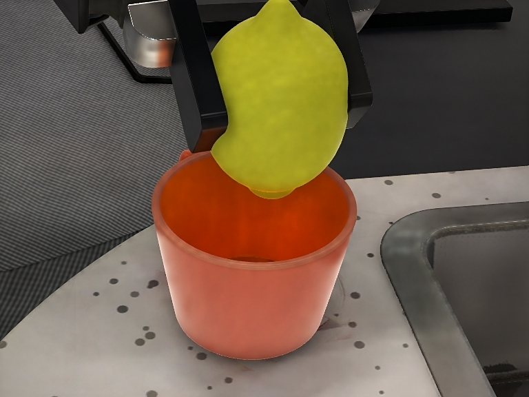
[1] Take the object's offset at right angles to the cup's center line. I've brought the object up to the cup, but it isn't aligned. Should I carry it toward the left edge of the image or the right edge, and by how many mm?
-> The left edge, 4.5 mm
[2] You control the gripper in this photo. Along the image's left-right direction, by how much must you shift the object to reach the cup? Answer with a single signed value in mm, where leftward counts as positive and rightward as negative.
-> +4.5 mm
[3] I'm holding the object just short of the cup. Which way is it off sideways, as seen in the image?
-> Right.
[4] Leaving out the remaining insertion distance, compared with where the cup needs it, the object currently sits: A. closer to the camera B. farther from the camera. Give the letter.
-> B
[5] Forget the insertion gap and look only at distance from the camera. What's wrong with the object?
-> Too far from the camera.
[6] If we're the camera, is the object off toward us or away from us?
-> away from us
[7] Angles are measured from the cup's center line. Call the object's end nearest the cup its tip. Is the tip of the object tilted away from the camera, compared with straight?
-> Yes
